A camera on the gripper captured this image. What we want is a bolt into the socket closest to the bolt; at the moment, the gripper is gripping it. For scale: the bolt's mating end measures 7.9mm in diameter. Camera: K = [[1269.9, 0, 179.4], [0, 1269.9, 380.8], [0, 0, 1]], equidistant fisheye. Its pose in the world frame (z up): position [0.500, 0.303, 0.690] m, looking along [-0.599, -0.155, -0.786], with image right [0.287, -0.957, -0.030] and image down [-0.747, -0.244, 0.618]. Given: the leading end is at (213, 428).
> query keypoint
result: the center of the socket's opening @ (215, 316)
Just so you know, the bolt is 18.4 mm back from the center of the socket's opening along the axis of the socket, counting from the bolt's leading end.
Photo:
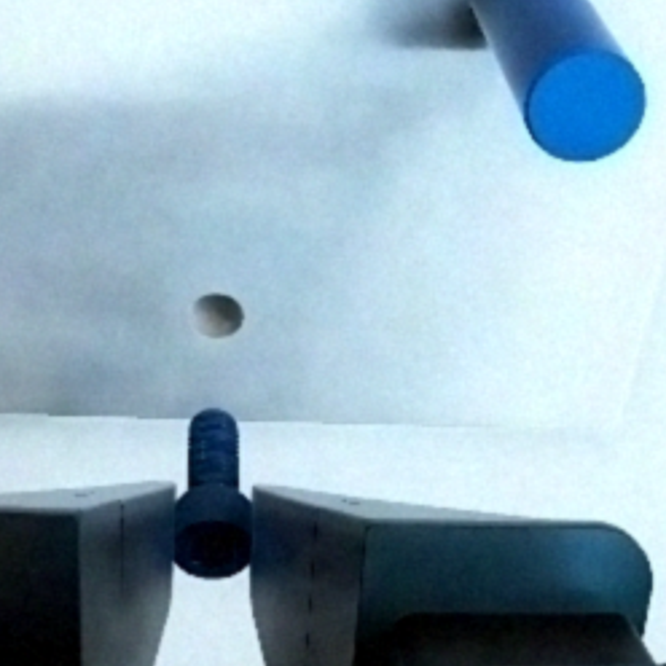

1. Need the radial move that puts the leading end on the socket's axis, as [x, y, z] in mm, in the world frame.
[8.4, 2.5, 0.0]
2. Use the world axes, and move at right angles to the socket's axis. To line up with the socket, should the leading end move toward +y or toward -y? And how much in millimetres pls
+y, 2.5 mm
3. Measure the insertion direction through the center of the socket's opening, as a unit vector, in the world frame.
[0.00, 0.00, -1.00]
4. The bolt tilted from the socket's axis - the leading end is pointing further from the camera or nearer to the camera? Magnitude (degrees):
Further, 1 degree
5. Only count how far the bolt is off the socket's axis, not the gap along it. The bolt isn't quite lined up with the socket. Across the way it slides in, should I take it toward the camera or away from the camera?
toward
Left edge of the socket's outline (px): (188, 316)
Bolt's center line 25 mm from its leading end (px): (212, 537)
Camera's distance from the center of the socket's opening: 21.2 cm
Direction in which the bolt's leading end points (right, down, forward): [0.03, -0.61, 0.80]
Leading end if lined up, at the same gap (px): (214, 385)
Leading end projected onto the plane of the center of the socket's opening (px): (214, 358)
